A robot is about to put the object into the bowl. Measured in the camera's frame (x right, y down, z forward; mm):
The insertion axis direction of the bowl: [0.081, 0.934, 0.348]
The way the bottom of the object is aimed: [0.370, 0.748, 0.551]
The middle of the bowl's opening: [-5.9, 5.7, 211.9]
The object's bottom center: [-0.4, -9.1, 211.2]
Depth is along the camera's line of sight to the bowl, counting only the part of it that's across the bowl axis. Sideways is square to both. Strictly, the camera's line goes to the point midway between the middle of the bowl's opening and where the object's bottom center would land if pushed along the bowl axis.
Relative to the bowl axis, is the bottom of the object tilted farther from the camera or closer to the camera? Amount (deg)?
Farther, 14.8°
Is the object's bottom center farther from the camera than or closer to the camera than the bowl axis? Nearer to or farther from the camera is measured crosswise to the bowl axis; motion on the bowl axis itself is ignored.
Farther
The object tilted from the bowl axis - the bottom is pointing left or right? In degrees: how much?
Right, 17.9°
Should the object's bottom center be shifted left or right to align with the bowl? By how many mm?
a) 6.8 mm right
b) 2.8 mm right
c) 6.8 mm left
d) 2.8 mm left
c
